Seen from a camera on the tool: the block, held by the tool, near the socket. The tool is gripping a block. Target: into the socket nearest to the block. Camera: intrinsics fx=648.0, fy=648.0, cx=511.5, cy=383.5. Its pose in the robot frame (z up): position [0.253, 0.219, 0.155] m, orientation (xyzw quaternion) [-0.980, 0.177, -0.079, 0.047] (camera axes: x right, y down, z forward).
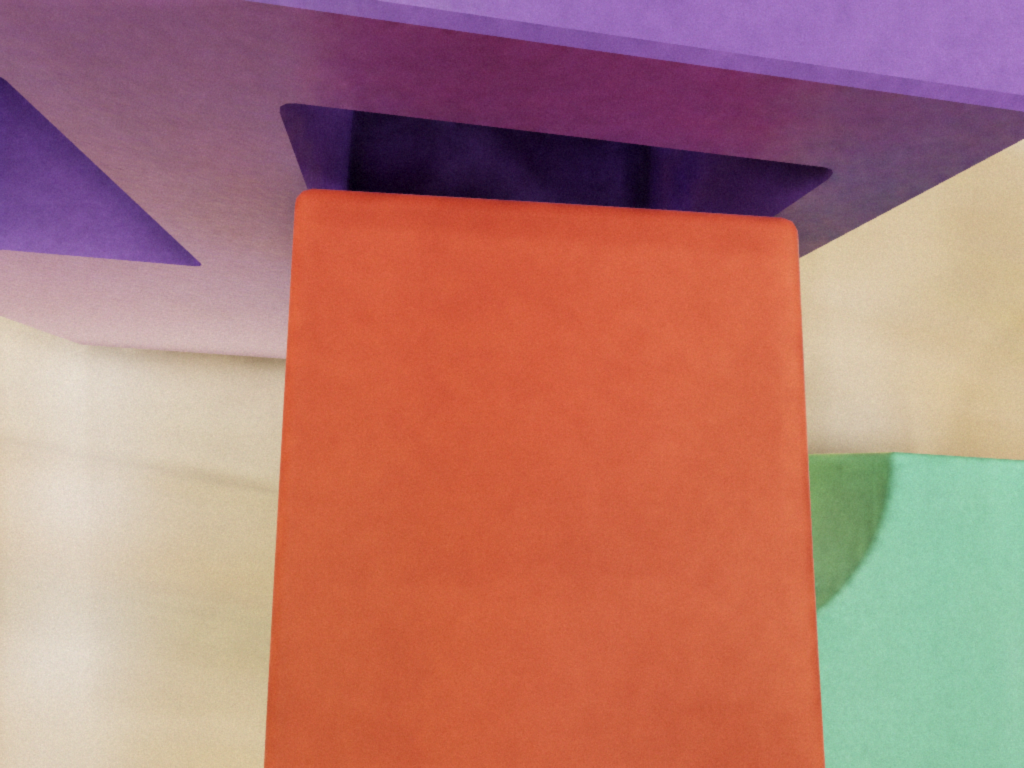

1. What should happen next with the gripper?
It's lined up and straight, so push it straight in.
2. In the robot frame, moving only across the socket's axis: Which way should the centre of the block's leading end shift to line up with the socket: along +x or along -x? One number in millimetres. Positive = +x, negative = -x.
0.0
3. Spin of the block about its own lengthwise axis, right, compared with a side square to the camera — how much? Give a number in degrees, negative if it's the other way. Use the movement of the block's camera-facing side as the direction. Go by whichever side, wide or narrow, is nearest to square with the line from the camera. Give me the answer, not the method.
8
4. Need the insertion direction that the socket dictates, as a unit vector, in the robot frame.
[0.40, 0.92, 0.00]
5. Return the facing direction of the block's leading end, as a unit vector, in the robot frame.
[0.37, 0.93, -0.02]
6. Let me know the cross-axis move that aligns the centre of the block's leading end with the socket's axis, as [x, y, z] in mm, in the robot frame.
[0.0, 0.0, 0.3]
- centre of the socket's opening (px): (523, 239)
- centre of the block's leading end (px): (520, 277)
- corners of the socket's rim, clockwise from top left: (269, 99), (842, 169), (644, 305), (340, 279)
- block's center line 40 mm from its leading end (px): (515, 705)
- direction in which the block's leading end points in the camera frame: [0.01, -0.99, 0.14]
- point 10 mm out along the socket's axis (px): (518, 337)
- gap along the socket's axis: 3.8 mm
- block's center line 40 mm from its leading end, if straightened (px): (500, 702)
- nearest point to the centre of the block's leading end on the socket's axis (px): (521, 276)
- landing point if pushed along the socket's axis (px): (522, 239)
